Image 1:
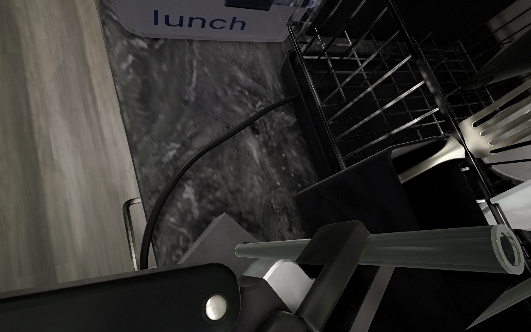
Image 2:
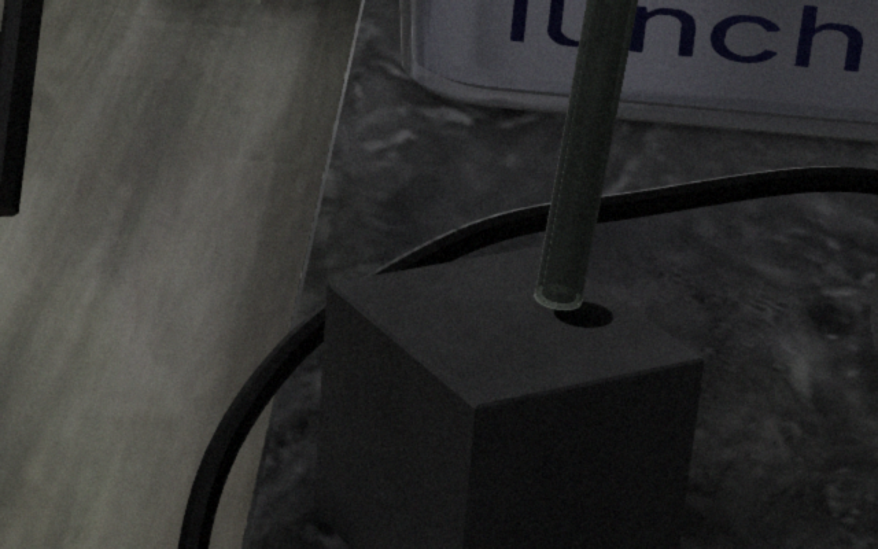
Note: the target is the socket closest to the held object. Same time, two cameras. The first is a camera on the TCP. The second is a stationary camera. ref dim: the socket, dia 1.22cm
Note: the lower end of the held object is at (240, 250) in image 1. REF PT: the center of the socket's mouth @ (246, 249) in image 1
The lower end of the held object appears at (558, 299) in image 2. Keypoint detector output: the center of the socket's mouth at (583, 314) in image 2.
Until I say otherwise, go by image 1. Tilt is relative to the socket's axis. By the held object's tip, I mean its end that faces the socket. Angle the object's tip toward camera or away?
away
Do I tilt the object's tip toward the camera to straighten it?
No.
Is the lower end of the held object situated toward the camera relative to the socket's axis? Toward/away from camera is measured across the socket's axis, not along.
yes
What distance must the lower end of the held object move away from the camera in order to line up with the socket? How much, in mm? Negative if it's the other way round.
5.6
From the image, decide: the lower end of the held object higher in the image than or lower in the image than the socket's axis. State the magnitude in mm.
0.4 mm lower
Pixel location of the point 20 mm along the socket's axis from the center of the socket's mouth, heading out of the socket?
(255, 249)
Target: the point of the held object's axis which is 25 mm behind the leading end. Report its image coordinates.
(253, 250)
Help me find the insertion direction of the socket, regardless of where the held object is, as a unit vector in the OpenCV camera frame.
[-0.37, 0.31, 0.87]
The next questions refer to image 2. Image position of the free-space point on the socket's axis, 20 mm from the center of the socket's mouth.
(593, 223)
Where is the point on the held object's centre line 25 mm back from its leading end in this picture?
(578, 187)
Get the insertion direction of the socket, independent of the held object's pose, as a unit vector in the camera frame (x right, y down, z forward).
[-0.07, 0.91, 0.41]
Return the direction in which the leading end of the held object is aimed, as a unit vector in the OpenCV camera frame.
[-0.14, 0.89, 0.43]
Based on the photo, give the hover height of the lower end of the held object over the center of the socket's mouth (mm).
2.2
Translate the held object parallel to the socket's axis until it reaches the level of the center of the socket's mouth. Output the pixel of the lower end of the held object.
(556, 308)
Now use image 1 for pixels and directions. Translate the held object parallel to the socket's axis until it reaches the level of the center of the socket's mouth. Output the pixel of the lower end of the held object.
(240, 250)
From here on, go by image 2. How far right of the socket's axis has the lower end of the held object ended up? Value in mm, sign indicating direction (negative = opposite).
-5.5
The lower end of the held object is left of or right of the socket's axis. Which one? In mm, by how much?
5.5 mm left
